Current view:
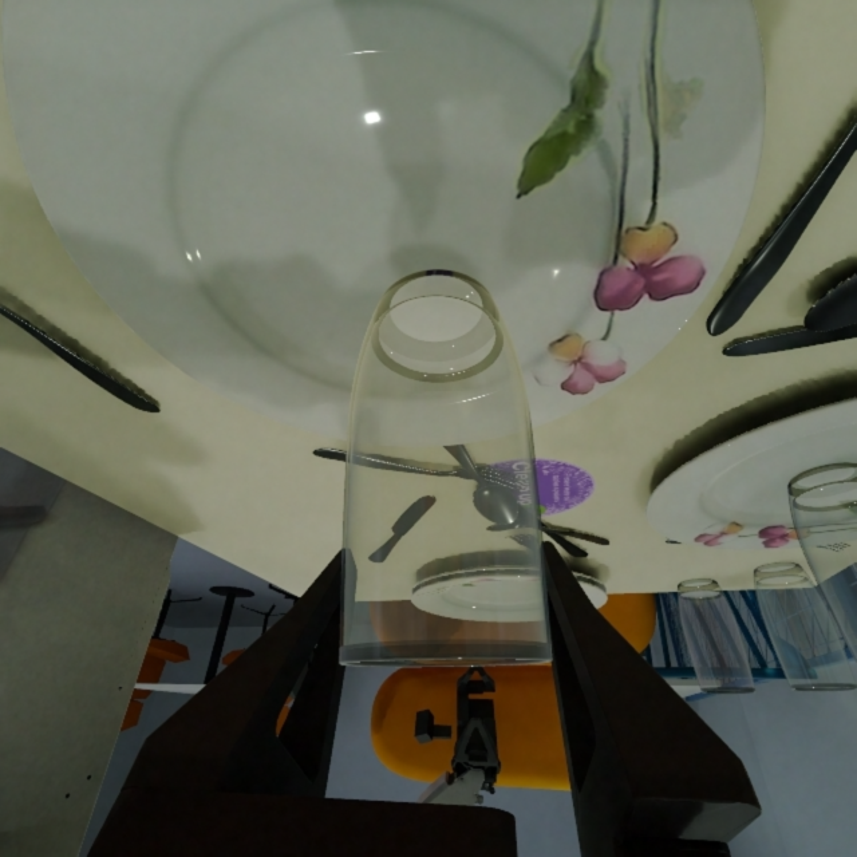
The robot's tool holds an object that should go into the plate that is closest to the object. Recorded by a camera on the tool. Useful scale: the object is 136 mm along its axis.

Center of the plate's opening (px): [394, 293]
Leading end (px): [436, 311]
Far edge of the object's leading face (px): [431, 347]
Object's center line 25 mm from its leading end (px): [437, 357]
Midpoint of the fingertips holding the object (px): [444, 555]
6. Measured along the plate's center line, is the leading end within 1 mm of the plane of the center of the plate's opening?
No
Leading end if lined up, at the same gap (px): [393, 307]
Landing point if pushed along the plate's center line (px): [436, 297]
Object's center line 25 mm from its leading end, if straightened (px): [435, 354]
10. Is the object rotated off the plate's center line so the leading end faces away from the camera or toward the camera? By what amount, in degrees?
4 deg toward
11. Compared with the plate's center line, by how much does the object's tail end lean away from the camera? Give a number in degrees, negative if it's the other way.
4
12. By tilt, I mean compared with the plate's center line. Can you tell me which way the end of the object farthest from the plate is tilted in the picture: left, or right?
Right
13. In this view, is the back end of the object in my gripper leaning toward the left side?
No
